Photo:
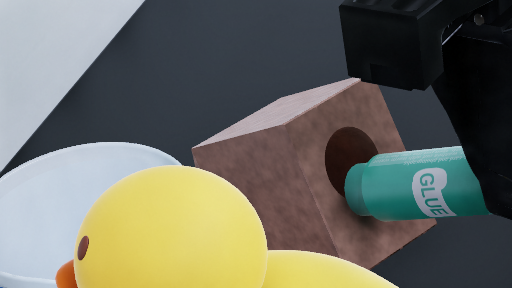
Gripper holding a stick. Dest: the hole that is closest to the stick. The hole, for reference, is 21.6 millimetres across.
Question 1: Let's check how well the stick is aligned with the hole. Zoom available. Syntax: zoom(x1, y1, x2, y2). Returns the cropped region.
zoom(272, 48, 512, 288)
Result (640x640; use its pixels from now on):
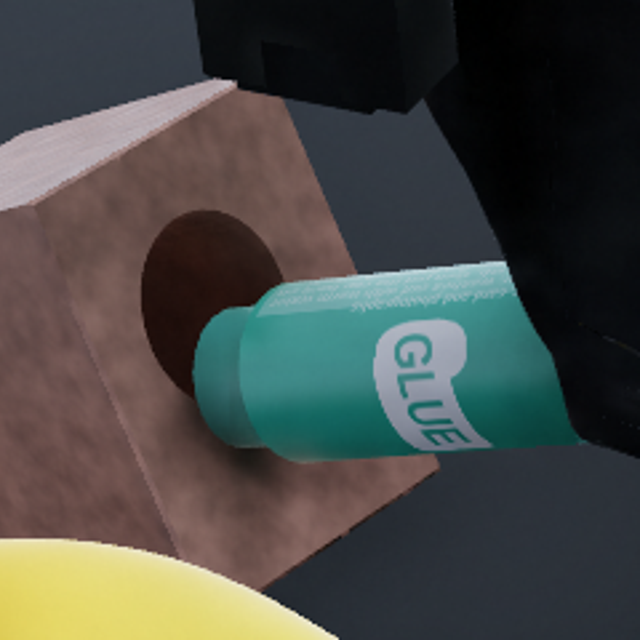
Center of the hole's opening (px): [216, 308]
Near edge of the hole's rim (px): [143, 324]
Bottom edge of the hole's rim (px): [238, 407]
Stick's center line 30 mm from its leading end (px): [458, 359]
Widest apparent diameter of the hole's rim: 201 px
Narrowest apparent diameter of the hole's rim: 146 px
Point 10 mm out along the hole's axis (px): [279, 294]
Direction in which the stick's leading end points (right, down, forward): [-0.71, 0.08, 0.70]
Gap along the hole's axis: 2 mm
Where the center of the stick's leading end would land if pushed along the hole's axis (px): [229, 380]
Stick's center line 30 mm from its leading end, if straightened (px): [436, 335]

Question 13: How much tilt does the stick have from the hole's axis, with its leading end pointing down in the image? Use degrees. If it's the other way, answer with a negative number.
-5.6

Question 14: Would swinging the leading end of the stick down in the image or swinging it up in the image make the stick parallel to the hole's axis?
Down

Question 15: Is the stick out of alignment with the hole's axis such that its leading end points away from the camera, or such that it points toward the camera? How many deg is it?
Toward, 5.1°

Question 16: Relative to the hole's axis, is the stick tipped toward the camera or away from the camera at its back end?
Away

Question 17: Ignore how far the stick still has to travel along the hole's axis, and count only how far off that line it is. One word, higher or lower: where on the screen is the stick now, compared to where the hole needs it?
lower

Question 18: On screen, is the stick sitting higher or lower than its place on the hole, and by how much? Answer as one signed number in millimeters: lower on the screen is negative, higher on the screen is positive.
-8 mm
